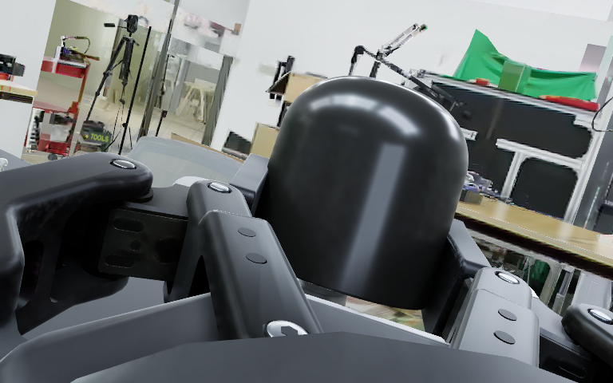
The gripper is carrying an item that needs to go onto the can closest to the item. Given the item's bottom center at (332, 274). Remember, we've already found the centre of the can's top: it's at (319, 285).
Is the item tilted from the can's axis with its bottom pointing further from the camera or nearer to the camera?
nearer

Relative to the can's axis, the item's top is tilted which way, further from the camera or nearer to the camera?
further

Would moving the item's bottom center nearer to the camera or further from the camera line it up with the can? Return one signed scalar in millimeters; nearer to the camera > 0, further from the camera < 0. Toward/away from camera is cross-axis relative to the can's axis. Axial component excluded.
-2.8

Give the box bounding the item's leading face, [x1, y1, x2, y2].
[241, 243, 425, 310]

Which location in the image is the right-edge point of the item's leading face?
(425, 305)

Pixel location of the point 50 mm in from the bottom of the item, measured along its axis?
(388, 100)

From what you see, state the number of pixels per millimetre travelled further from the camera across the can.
1.1

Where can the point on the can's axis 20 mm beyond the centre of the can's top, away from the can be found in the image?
(339, 218)

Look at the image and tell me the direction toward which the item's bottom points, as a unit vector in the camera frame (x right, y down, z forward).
[-0.30, 0.95, 0.01]

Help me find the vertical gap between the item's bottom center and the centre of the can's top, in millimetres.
5.0 mm

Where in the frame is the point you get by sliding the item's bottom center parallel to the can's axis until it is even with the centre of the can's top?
(327, 291)
